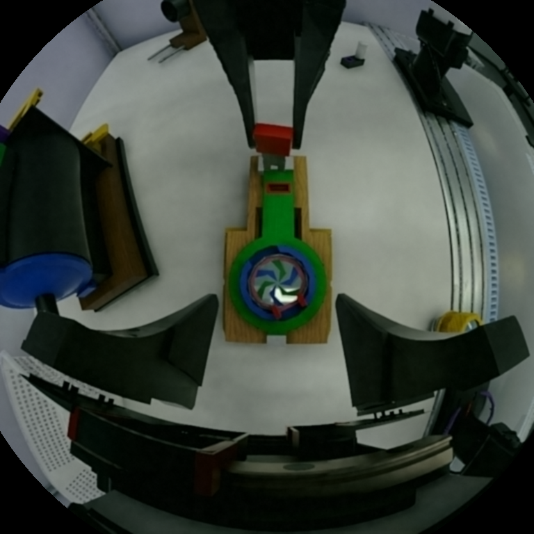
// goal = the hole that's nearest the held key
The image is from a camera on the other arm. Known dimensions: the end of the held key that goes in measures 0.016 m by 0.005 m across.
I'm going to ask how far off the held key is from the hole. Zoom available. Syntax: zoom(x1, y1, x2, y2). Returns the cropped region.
zoom(230, 100, 340, 210)
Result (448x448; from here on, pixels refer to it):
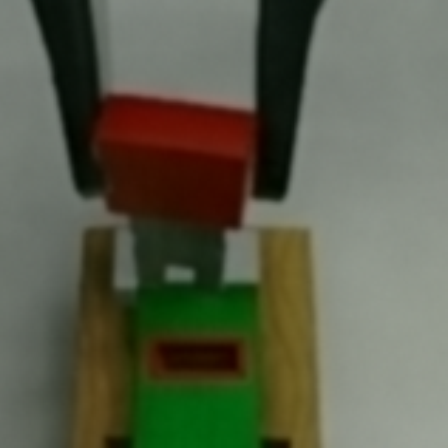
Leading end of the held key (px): [181, 287]
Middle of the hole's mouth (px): [197, 357]
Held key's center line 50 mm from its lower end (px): [176, 130]
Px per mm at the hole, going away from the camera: 4.0
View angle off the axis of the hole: 25.4°
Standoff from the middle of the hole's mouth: 32.3 mm
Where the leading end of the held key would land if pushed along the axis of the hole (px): [184, 357]
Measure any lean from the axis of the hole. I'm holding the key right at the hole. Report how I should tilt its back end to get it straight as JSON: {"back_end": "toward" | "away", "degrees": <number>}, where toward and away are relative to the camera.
{"back_end": "away", "degrees": 2.6}
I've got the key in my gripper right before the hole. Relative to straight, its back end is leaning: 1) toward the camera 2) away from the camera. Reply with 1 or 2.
1
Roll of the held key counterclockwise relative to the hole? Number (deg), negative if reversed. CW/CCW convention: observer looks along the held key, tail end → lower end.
-10.3
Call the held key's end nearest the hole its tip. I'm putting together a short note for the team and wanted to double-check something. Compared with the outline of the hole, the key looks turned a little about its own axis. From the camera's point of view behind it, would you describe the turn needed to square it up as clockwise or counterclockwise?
Counterclockwise
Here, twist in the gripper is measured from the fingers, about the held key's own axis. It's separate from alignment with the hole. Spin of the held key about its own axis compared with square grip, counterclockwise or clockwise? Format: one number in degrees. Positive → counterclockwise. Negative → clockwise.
-9.5
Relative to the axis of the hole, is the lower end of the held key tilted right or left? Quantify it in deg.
Left, 0.4°
